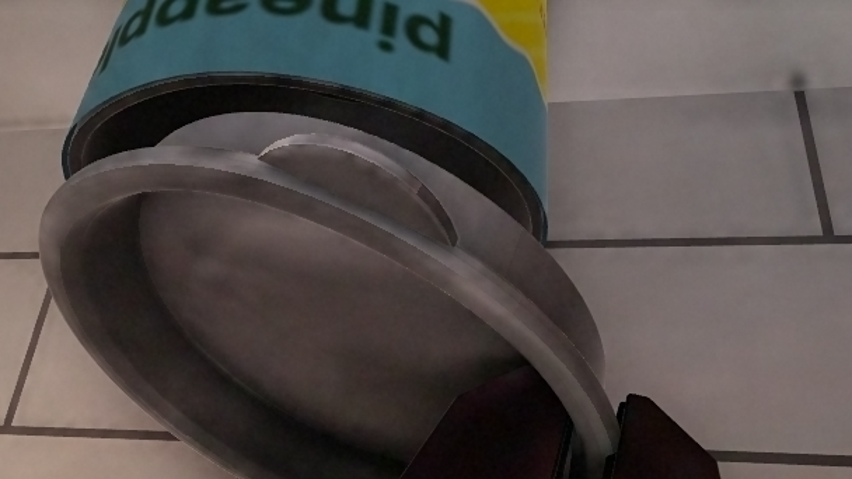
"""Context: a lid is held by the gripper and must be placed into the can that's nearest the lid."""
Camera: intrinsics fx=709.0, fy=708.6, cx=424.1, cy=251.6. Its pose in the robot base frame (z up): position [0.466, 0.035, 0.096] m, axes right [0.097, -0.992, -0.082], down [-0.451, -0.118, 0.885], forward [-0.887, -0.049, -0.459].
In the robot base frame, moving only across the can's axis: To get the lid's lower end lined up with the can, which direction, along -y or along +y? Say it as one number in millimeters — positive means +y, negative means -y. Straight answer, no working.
+7.8
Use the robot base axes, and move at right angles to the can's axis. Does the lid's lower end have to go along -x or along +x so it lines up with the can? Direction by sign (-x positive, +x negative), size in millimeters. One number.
+7.8
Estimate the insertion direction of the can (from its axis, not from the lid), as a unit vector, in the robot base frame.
[0.00, 0.00, -1.00]
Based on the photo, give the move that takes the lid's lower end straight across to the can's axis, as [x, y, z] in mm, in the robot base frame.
[-7.8, 7.8, 0.0]
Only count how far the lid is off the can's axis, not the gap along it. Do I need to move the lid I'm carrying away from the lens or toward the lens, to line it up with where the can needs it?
I need to move it away from the lens.
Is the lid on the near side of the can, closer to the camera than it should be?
Yes
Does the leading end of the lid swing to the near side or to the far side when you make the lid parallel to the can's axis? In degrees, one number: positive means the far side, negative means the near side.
-12
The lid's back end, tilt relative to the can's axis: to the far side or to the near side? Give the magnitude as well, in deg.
12 degrees to the near side
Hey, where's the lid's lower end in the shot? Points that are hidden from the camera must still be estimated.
x=353, y=322
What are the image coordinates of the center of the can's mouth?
x=311, y=232
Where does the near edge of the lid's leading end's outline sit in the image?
x=414, y=148
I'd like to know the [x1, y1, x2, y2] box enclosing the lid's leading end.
[136, 109, 606, 462]
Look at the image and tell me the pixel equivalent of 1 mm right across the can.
7.4
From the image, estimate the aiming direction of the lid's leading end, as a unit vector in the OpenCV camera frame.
[0.35, -0.69, 0.63]
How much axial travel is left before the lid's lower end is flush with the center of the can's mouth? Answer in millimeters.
15.5 mm
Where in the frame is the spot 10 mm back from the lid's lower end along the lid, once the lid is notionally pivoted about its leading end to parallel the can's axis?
x=342, y=405
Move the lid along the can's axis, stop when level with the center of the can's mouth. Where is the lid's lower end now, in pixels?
x=368, y=210
